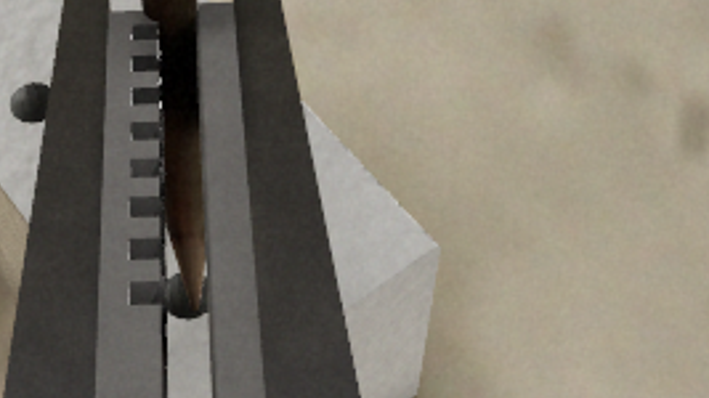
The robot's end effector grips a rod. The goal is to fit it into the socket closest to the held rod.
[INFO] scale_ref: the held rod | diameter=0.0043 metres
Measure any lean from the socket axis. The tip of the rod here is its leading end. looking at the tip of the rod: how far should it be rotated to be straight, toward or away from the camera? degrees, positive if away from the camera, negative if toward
+5°
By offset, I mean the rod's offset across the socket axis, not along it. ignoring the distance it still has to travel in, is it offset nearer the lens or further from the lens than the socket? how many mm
nearer the lens, 2 mm
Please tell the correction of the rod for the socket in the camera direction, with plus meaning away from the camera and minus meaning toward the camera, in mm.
+2 mm
